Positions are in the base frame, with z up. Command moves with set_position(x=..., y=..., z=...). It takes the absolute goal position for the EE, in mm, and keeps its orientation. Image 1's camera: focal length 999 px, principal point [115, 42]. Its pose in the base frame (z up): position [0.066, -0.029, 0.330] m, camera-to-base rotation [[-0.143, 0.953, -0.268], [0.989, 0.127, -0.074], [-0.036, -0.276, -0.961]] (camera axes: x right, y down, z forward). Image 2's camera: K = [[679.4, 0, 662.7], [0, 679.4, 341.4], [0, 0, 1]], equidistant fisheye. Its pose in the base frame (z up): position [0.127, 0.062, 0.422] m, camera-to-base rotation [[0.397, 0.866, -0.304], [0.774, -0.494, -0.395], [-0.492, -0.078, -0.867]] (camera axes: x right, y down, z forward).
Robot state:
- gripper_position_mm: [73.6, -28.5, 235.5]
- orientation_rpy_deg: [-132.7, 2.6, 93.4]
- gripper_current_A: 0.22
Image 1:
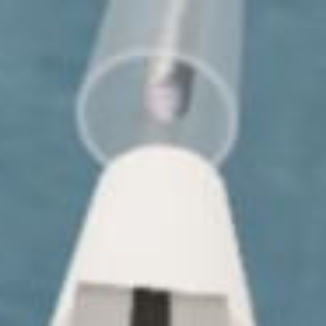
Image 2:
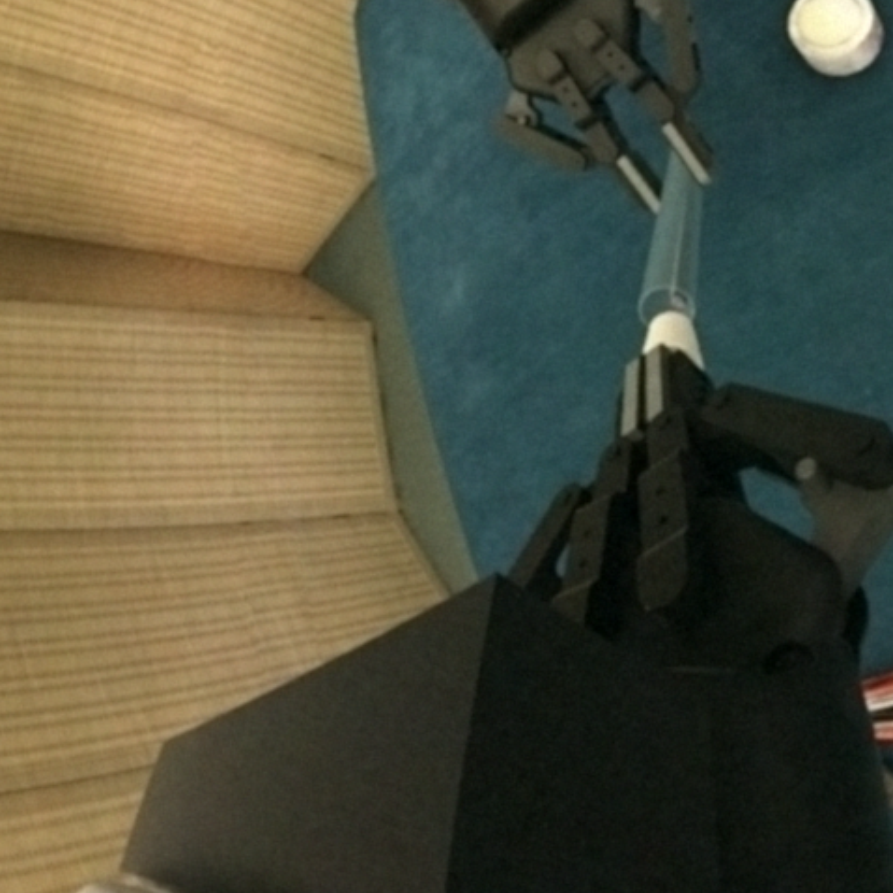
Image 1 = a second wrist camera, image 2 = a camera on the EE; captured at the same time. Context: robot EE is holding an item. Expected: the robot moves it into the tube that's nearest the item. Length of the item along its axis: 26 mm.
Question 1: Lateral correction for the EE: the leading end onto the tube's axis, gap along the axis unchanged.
set_position(x=72.2, y=-30.5, z=236.8)
